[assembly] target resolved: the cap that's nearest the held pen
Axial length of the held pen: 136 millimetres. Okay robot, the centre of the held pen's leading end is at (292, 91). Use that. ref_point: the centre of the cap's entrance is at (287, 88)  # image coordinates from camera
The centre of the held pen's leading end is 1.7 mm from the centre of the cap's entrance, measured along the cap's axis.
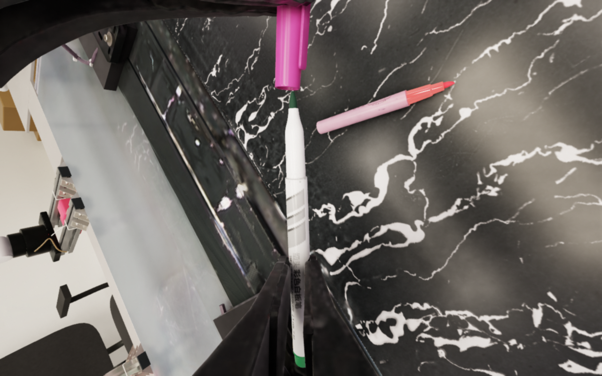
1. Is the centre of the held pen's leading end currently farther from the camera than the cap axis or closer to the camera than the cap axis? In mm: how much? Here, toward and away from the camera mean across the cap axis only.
Hard to tell from this view: probably between 13 mm closer and 1 mm closer. I'd look again from closer, or from another side.
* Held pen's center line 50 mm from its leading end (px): (297, 207)
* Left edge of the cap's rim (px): (276, 87)
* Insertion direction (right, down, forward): [0.06, -0.97, -0.24]
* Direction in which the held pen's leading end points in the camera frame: [-0.03, -0.97, -0.22]
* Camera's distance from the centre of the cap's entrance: 11.5 cm
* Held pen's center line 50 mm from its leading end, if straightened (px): (286, 206)
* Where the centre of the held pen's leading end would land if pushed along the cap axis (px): (292, 86)
